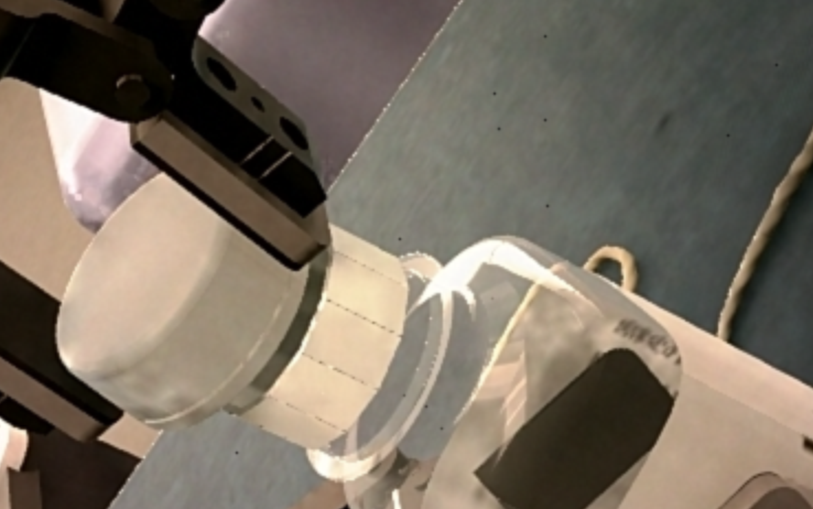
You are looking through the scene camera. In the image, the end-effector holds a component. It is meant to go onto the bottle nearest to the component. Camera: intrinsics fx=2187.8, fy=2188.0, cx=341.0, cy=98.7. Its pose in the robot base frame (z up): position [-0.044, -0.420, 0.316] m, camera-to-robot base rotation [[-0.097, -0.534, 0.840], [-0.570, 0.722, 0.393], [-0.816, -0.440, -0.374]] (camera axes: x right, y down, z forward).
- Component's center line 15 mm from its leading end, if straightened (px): (140, 283)
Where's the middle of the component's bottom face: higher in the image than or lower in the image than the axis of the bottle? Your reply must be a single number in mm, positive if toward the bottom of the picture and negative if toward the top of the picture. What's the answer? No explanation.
4.6
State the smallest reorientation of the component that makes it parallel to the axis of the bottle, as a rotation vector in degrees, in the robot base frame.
[-12, 1, 0]
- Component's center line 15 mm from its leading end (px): (152, 272)
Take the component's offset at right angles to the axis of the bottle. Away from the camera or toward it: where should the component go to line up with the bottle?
Toward it
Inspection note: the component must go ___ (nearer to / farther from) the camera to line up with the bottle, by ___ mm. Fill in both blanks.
Nearer to, 4.4 mm
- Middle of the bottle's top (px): (271, 315)
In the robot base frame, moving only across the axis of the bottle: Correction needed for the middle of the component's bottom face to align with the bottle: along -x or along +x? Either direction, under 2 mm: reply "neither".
neither
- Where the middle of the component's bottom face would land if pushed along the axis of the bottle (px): (249, 336)
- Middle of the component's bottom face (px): (219, 321)
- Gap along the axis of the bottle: 5.9 mm
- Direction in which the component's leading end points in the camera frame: [0.68, 0.56, 0.47]
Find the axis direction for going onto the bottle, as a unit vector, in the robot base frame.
[0.00, 0.00, -1.00]
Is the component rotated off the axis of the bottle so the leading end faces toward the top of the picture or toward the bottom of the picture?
Down
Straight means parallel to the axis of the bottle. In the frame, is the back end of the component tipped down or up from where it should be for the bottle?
up
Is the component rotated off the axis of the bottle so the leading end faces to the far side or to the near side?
Far side
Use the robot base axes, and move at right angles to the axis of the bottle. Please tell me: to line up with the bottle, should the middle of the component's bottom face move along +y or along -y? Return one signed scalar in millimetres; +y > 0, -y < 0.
-6.2
